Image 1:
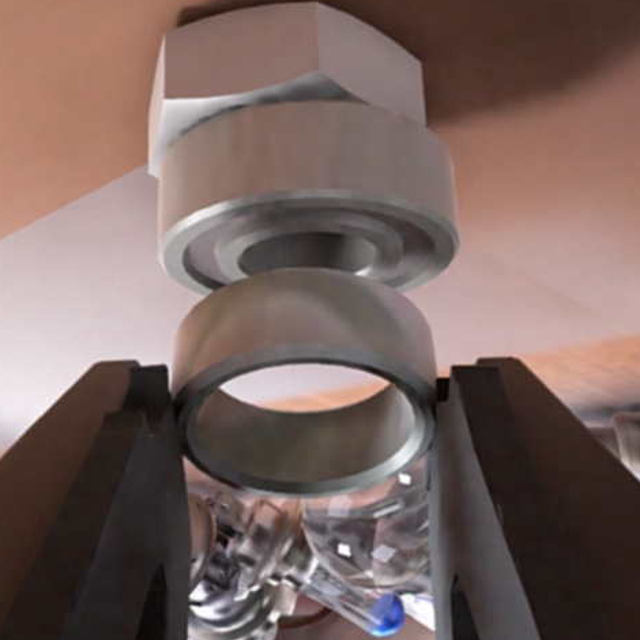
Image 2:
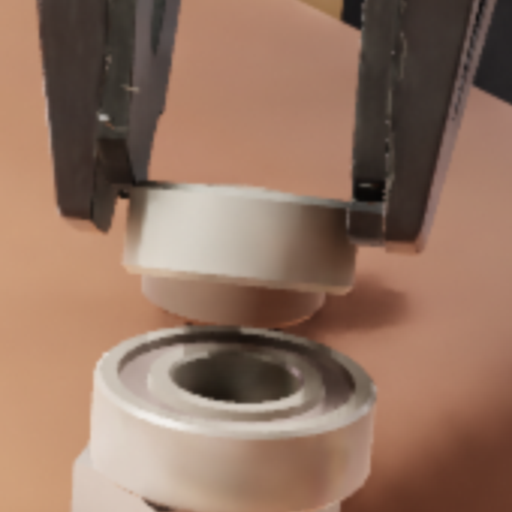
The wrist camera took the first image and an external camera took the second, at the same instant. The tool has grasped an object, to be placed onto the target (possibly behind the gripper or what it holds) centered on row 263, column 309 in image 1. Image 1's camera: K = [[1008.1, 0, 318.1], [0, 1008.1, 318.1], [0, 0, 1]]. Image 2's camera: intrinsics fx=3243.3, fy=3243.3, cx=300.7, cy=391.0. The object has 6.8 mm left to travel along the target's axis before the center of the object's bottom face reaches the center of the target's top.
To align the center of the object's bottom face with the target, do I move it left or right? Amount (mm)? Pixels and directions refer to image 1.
right, 0.5 mm

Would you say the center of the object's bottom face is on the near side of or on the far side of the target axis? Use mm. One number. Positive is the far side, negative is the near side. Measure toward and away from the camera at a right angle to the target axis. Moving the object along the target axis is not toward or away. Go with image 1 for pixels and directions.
-1.4

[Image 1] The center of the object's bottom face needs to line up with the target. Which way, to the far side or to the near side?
far side

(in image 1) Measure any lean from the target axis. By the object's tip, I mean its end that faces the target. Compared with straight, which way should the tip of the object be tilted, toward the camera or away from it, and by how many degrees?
Toward the camera, 20°
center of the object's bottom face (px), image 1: (303, 348)
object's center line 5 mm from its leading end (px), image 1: (305, 409)
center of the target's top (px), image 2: (236, 374)
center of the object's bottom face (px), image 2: (237, 283)
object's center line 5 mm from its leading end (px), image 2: (243, 217)
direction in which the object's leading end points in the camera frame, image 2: [-0.10, 0.99, 0.04]
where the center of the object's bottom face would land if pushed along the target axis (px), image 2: (232, 367)
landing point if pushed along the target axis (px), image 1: (301, 255)

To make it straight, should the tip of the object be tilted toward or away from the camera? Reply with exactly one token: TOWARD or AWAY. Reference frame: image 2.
AWAY

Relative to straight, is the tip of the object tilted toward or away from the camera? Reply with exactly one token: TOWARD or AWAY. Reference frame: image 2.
TOWARD
